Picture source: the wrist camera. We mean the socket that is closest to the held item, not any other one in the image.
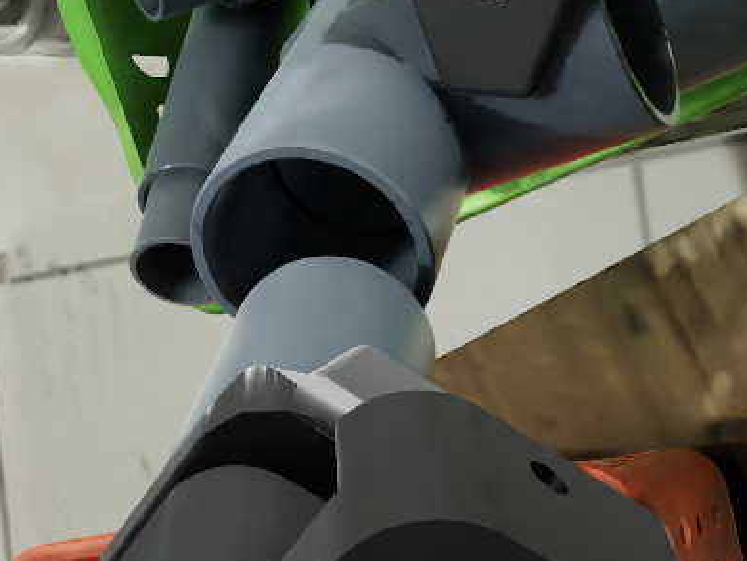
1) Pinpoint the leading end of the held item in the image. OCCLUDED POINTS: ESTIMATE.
(332, 352)
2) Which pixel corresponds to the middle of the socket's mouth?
(309, 256)
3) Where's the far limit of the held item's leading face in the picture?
(294, 437)
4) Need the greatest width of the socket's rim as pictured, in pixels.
219
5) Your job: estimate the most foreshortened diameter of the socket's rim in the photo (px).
176
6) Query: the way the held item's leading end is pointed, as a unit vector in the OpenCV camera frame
[0.15, -0.33, 0.93]
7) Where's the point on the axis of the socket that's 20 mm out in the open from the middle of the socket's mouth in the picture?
(271, 333)
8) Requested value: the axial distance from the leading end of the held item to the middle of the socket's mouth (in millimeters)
7
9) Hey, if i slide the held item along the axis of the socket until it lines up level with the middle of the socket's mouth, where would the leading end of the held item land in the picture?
(343, 325)
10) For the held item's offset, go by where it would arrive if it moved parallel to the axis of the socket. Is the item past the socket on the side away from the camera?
Yes
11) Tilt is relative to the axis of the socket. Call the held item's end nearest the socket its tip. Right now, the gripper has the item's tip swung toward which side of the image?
Left
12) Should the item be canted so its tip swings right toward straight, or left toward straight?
Right
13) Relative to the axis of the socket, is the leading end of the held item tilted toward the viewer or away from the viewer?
away
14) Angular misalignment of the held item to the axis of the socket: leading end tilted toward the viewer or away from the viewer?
away
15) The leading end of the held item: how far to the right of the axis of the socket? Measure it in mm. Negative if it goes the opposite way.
9
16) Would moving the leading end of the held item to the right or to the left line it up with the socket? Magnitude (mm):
9 mm left
